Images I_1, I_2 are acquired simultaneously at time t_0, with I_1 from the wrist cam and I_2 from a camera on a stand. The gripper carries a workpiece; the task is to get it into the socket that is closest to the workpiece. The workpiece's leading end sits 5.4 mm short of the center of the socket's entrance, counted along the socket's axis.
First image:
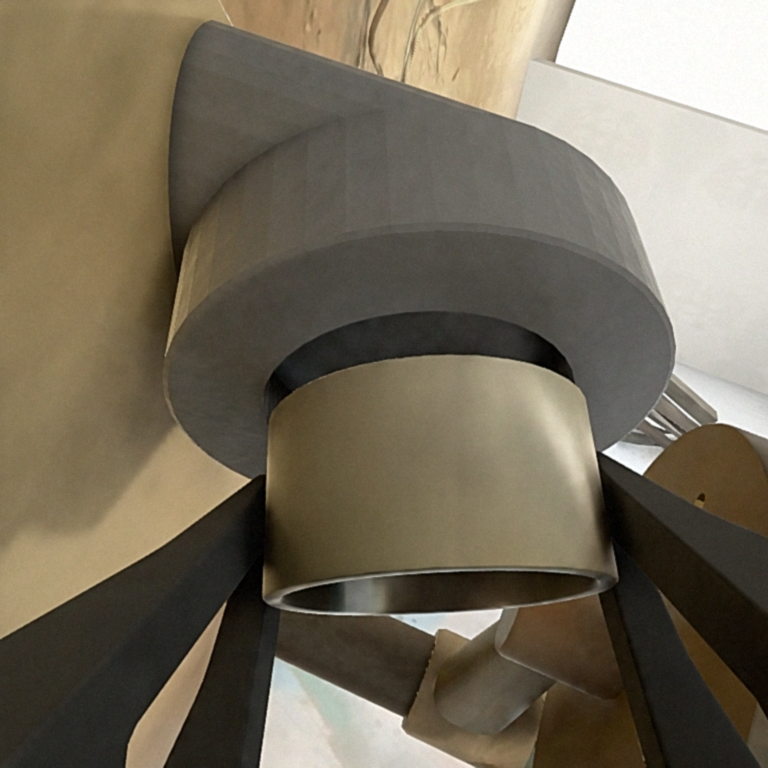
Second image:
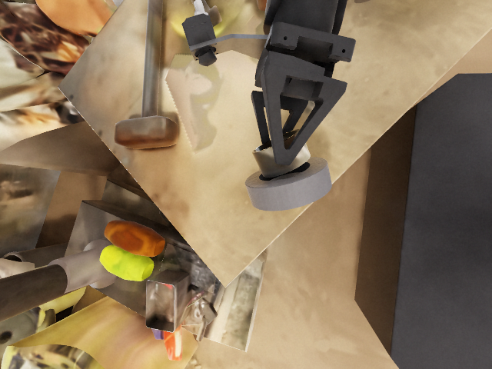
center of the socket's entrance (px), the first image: (417, 410)
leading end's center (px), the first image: (426, 425)
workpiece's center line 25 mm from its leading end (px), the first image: (436, 568)
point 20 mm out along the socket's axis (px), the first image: (425, 509)
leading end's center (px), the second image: (285, 165)
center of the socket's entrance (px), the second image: (283, 170)
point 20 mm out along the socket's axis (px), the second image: (279, 153)
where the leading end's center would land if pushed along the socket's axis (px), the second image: (287, 169)
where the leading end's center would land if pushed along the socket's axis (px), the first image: (423, 399)

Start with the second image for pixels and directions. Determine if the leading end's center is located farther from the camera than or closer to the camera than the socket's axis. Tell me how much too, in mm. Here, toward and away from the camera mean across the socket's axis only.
closer, 0.5 mm

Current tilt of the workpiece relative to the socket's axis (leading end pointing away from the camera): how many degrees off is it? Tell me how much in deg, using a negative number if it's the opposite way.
1.2

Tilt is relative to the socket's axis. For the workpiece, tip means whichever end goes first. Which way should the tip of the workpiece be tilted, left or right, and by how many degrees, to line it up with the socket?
Left, 8.7 degrees

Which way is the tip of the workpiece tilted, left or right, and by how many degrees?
Right, 8.7 degrees

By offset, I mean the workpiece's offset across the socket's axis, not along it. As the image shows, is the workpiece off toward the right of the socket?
Yes

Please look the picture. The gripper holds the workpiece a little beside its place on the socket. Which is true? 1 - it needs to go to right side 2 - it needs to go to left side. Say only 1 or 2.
2

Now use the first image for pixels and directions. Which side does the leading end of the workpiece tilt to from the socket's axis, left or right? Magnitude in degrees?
right, 0.6 deg
